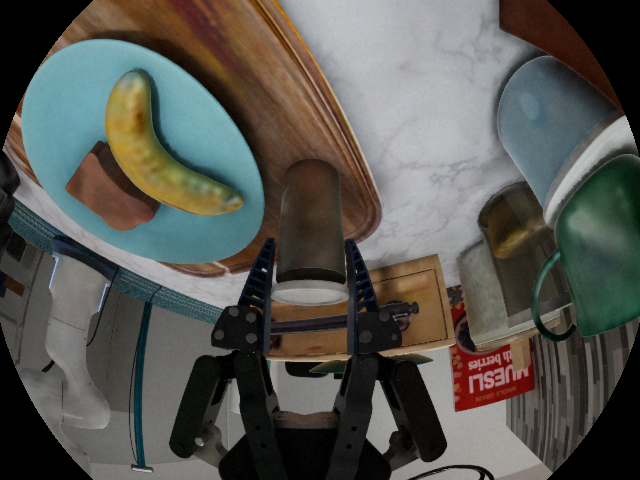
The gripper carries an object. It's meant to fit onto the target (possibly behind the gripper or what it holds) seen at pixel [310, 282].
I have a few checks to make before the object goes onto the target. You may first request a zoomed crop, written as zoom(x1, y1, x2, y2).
zoom(230, 230, 370, 370)
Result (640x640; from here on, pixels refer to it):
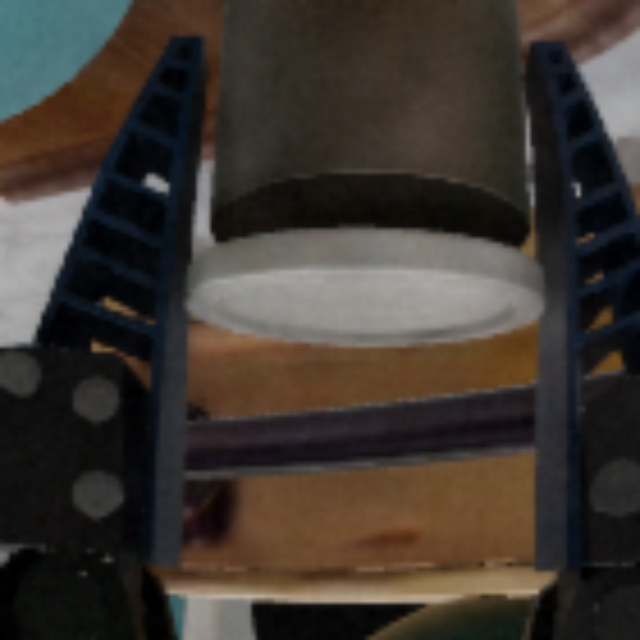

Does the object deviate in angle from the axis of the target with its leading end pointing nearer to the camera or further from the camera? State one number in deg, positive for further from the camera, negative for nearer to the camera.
-4.7

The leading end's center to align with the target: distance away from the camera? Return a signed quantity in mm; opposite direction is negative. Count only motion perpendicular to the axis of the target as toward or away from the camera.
-0.2

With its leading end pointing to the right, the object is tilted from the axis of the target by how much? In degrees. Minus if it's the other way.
0.6
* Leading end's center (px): [365, 275]
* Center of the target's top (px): [369, 238]
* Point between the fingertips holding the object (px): [367, 47]
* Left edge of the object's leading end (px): [188, 270]
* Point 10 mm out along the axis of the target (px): [369, 318]
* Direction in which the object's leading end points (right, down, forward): [0.00, -0.90, 0.44]
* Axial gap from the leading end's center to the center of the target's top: 4.6 mm
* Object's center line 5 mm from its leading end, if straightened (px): [365, 315]
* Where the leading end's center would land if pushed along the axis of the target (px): [365, 239]
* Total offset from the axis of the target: 0.6 mm
